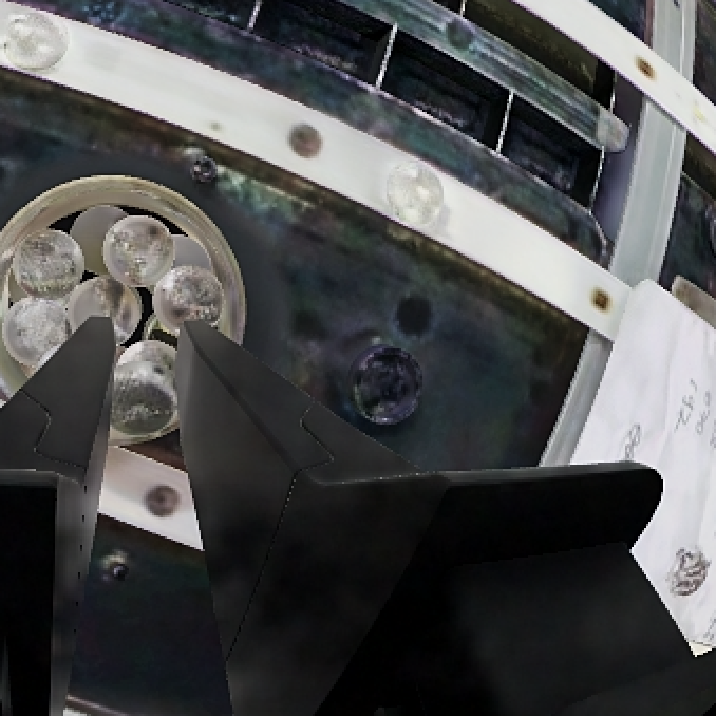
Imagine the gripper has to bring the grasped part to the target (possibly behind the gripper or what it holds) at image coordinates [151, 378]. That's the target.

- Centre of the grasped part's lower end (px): (138, 396)
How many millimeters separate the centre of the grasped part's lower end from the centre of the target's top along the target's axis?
Can't tell exactly from nearly end-on: probably 7 to 21 mm. A side view would help.
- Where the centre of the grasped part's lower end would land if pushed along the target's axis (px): (137, 381)
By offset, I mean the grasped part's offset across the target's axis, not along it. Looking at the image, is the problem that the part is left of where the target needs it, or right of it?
It's left of it.
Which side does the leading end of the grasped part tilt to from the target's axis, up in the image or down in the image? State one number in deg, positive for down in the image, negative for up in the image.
-20
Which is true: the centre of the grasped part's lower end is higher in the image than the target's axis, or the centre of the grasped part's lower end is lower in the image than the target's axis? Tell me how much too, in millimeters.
Lower, 0.6 mm
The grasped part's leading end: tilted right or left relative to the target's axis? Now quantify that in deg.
Left, 3°
